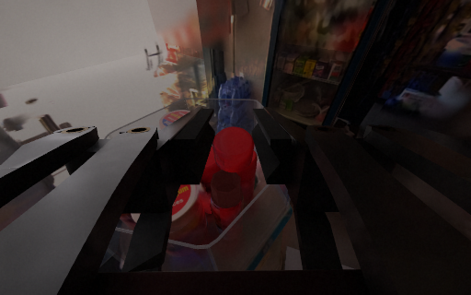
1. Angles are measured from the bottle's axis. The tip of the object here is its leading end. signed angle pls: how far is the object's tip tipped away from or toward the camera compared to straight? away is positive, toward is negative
+9°

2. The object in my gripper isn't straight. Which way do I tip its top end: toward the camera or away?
Away from the camera.

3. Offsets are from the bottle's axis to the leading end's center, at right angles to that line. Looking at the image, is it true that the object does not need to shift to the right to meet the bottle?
Yes

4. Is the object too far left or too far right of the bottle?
right

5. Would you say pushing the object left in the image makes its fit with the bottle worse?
No

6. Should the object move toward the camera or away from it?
toward
